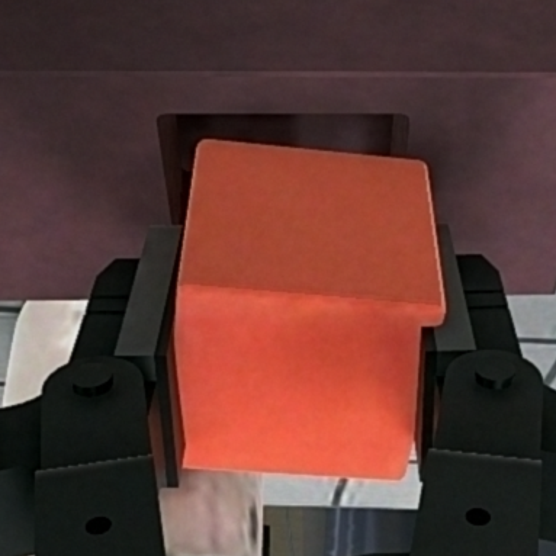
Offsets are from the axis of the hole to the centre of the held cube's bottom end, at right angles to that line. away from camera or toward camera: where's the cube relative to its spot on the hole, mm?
toward camera, 0.6 mm
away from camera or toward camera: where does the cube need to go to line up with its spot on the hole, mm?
away from camera, 0.6 mm
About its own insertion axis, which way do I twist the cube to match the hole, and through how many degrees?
Counterclockwise, through 6 degrees.
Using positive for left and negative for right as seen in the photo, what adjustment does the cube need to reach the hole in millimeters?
+2.7 mm
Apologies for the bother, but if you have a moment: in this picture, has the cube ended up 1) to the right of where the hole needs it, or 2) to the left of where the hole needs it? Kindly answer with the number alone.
1
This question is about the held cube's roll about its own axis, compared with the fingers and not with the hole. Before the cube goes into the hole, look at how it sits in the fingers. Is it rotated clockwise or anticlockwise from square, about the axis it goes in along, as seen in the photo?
It's rotated clockwise from square.
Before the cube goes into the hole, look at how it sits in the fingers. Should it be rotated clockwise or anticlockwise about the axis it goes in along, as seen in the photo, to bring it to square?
It should be rotated anticlockwise.
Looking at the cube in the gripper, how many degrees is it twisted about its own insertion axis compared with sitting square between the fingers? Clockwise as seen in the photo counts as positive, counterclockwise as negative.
7°
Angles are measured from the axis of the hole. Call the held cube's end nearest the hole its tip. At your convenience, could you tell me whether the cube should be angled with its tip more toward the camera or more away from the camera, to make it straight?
Toward
